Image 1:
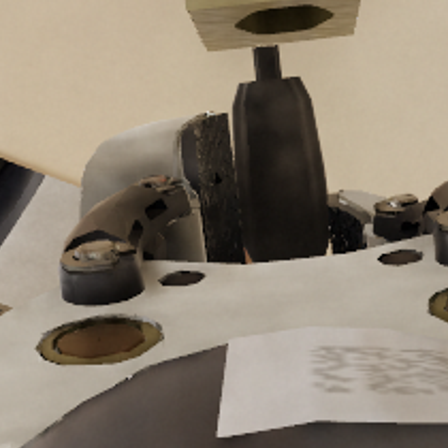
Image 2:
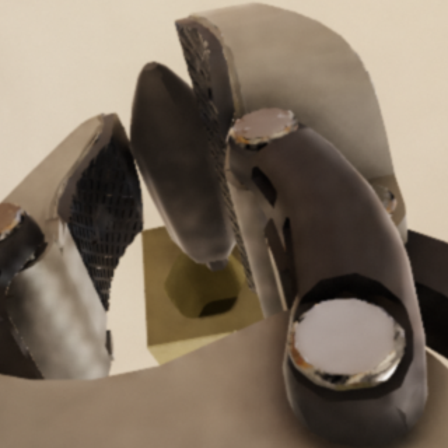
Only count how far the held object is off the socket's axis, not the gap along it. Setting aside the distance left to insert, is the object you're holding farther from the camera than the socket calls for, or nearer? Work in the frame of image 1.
Farther
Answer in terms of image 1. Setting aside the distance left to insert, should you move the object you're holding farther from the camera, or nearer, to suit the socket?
Nearer
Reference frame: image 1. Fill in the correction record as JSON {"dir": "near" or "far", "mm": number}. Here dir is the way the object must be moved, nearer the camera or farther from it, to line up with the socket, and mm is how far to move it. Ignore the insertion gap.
{"dir": "near", "mm": 1.5}
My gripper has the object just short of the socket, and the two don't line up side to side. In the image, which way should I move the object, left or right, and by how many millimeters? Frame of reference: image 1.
Right, 4.6 mm
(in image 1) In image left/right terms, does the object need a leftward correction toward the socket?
No
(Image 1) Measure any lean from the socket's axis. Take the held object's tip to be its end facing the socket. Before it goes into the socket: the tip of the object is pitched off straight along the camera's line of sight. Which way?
Toward the lens
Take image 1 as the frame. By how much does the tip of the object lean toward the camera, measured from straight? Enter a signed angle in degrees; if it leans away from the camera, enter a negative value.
12°
